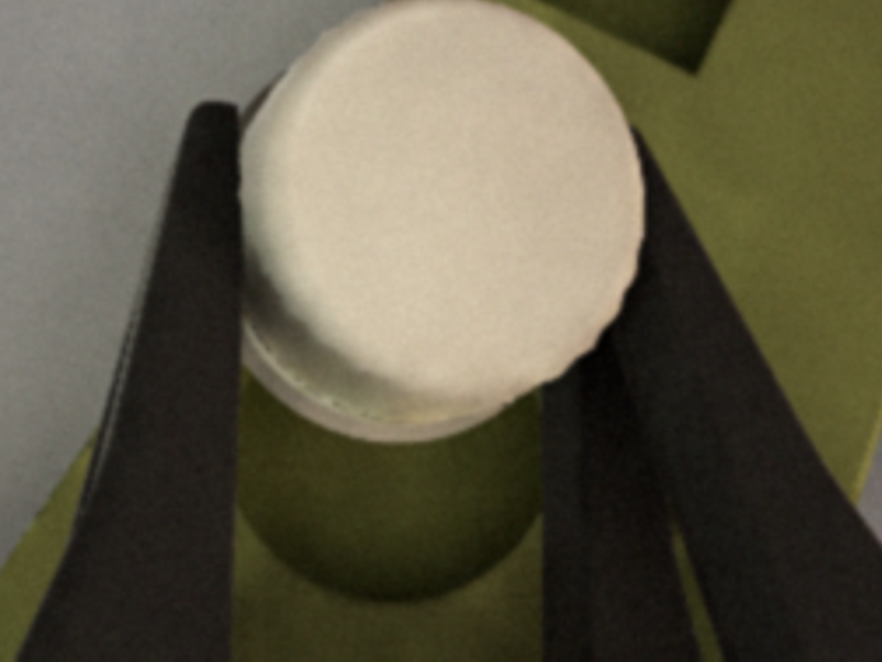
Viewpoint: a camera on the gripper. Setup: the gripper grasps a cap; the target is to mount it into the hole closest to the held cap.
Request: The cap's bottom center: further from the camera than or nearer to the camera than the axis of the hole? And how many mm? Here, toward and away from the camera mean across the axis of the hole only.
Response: 5 mm further
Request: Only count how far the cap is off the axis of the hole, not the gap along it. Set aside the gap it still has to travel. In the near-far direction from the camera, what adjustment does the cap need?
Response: Move it nearer the camera.
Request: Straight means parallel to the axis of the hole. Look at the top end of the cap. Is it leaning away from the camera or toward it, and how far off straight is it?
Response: Toward the camera, 12 degrees
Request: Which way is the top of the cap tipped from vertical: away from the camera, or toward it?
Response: toward
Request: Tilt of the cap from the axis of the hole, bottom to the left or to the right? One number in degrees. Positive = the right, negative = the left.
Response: -13
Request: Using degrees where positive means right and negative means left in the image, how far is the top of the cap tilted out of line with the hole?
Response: 13°
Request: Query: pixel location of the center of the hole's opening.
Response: (393, 413)
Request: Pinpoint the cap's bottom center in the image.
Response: (395, 233)
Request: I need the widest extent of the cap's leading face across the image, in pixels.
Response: 399
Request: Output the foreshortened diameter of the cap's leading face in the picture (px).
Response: 375
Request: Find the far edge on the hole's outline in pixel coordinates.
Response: (412, 251)
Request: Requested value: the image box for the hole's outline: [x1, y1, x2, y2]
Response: [221, 250, 563, 602]
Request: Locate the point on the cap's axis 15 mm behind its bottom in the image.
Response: (444, 196)
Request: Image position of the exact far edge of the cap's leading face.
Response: (426, 50)
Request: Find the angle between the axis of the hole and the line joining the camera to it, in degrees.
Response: 18
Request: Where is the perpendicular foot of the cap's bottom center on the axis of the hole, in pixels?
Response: (410, 288)
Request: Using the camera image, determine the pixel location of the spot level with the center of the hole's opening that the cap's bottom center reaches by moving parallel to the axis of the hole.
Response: (381, 364)
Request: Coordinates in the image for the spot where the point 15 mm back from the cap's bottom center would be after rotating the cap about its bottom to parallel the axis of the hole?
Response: (404, 149)
